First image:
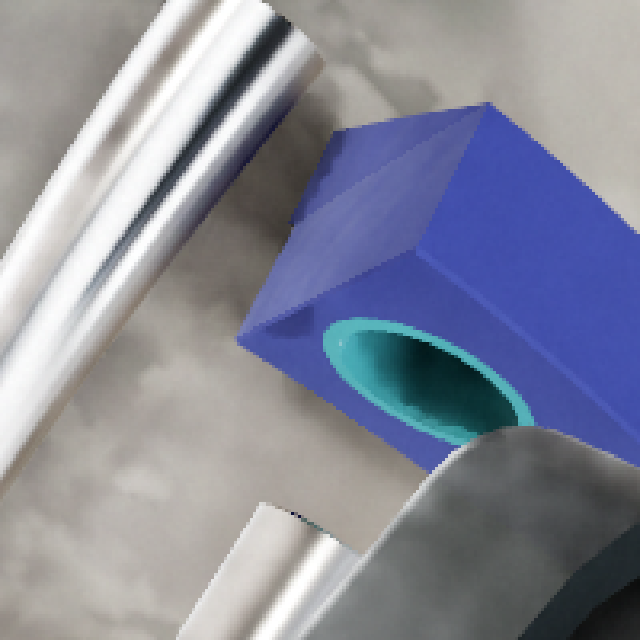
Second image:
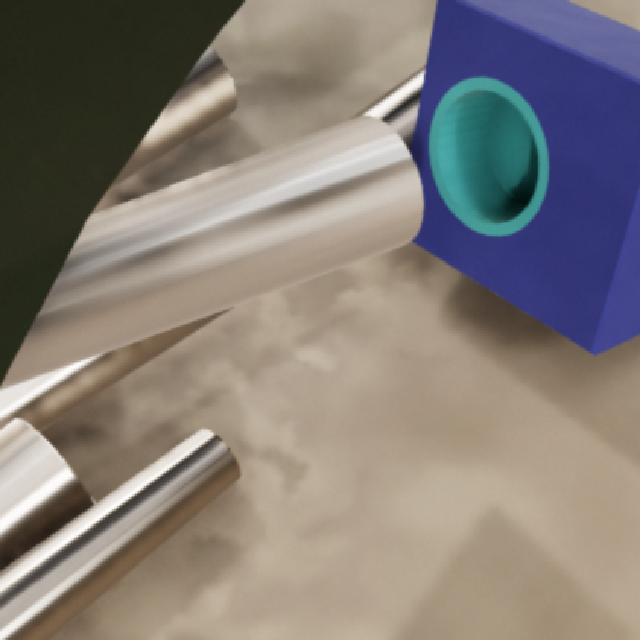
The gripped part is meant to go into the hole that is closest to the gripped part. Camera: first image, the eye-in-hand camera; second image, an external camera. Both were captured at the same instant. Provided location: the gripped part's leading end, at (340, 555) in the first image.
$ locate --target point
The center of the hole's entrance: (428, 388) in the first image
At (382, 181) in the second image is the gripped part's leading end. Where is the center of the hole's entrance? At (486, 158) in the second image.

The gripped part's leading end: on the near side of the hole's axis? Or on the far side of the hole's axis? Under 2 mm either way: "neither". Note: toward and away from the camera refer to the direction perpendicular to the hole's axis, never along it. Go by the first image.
neither
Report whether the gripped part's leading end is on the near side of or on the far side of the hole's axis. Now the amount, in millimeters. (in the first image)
0.5 mm to the near side
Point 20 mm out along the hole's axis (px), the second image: (401, 180)
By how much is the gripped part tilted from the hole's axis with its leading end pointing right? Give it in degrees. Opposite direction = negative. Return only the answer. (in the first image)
7
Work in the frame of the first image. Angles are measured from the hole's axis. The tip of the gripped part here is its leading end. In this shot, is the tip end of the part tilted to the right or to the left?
It's tilted to the right.
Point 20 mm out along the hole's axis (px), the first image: (358, 532)
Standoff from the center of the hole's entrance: 23.5 mm
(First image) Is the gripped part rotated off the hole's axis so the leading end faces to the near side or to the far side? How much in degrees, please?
6° to the near side
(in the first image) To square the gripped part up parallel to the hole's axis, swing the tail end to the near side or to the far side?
Near side
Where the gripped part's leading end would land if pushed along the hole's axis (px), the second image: (483, 155)
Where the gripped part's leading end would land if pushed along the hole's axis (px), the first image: (425, 384)
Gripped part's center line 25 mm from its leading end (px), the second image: (245, 231)
